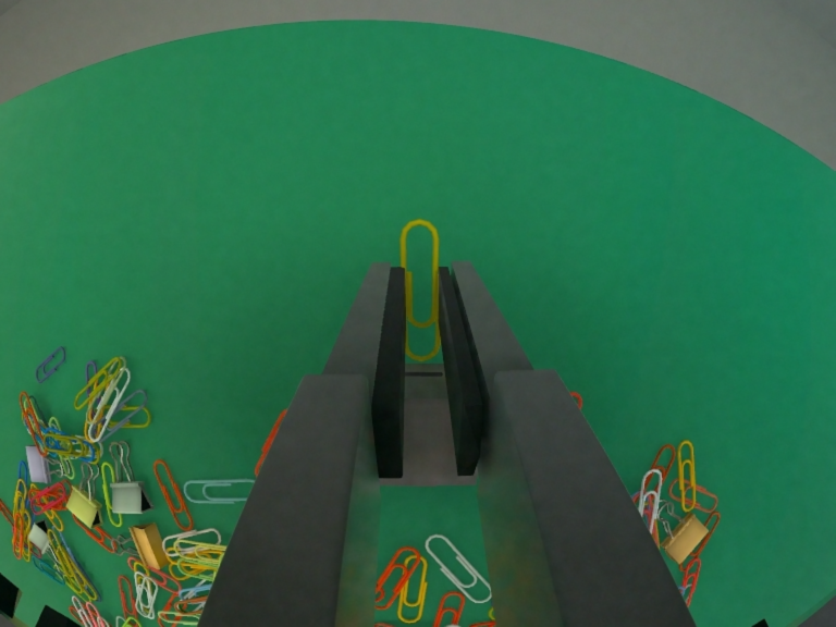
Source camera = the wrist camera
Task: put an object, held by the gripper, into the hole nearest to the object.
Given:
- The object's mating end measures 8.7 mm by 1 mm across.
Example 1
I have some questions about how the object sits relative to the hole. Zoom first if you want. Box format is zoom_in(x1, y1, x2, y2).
zoom_in(330, 230, 530, 430)
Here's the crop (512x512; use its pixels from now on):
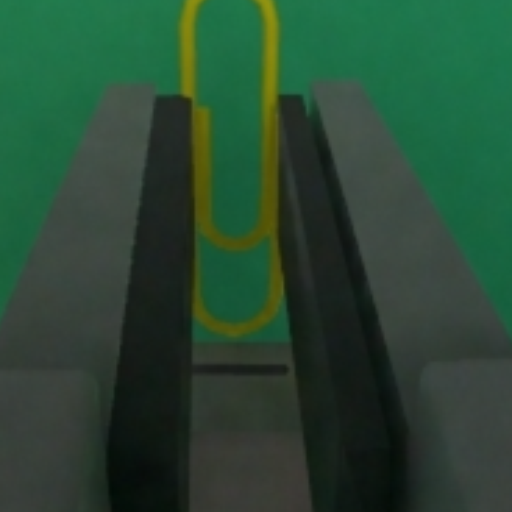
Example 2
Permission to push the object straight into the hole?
No. Move the object 3 mm toward the camera. Then slide it straight in.
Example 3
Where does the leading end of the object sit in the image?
(234, 336)
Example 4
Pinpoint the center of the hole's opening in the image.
(236, 369)
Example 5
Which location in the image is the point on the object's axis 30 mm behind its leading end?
(235, 7)
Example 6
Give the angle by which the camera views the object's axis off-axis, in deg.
58.5°
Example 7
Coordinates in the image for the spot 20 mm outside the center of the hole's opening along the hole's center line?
(240, 157)
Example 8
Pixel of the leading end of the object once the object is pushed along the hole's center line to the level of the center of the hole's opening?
(233, 352)
